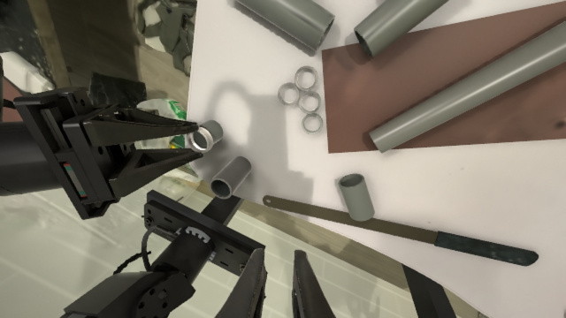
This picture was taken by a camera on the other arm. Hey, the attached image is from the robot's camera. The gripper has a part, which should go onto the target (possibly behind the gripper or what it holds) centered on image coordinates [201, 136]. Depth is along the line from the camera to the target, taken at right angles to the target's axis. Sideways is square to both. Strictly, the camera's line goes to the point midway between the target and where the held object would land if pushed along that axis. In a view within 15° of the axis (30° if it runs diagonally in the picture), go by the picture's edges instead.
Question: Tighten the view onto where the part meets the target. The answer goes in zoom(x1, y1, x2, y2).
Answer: zoom(160, 100, 260, 200)
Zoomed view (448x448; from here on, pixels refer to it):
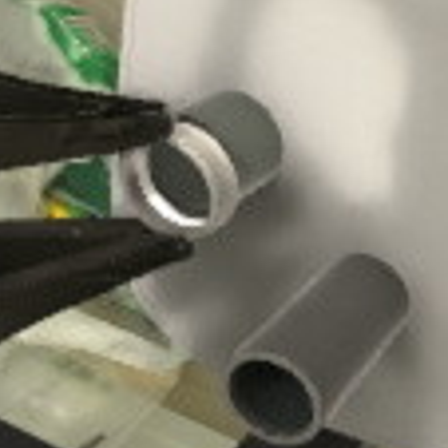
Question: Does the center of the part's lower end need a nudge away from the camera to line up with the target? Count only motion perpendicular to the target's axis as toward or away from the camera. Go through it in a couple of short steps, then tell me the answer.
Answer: Leading end at (189, 176), target at (187, 166)
Gap along the axis ≈ 6.2 mm
Pushed straight on, it lands at (205, 167)
Its miss has a component of 14.2 px toward the camera
Scale that way ≈ 3.25 px/mm
Offset = 14.2 / 3.25 = 4.4 mm
=> Yes
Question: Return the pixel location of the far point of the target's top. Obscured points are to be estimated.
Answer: (152, 187)
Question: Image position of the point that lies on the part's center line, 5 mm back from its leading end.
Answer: (175, 183)
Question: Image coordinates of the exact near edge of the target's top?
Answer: (225, 145)
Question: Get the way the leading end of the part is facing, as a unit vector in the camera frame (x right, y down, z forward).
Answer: [0.27, -0.43, 0.86]
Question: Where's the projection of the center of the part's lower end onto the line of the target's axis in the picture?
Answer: (171, 175)
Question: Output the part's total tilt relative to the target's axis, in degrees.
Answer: 1°
